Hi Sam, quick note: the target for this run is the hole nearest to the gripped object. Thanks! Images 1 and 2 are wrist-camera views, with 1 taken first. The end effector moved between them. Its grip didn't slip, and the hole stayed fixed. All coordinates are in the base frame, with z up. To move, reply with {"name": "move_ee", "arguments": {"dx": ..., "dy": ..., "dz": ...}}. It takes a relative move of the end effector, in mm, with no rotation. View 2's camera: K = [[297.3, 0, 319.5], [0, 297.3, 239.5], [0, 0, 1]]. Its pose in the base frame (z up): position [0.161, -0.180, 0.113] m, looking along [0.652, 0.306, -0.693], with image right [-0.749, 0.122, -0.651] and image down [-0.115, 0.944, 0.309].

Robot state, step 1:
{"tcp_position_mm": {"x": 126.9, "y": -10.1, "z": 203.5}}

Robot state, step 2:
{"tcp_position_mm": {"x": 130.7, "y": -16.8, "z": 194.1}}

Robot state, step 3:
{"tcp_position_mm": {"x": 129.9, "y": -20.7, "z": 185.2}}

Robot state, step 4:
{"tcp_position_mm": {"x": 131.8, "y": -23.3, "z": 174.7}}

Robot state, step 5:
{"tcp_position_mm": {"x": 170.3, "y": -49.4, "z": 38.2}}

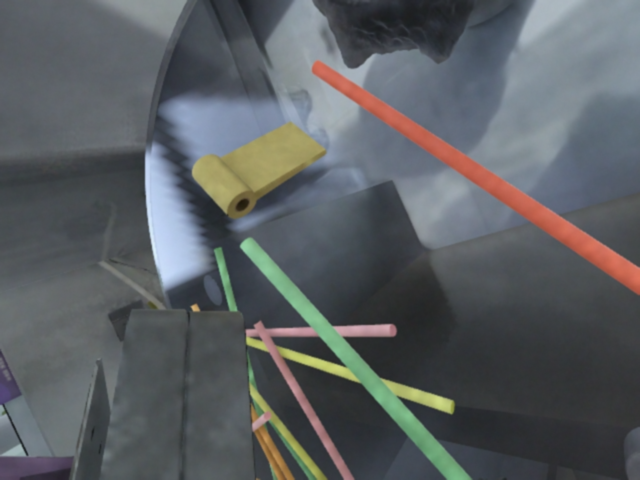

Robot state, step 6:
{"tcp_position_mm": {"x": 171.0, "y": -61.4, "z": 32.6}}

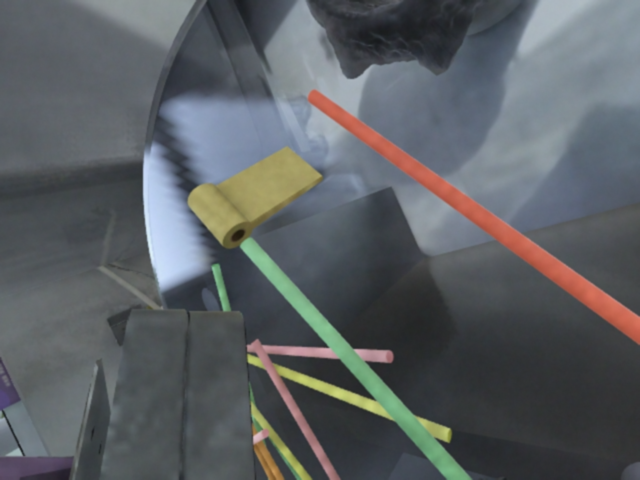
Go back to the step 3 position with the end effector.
{"name": "move_ee", "arguments": {"dx": -41.1, "dy": 40.7, "dz": 152.6}}
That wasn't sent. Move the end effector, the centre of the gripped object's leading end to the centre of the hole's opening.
{"name": "move_ee", "arguments": {"dx": 9.4, "dy": -1.1, "dz": -2.9}}
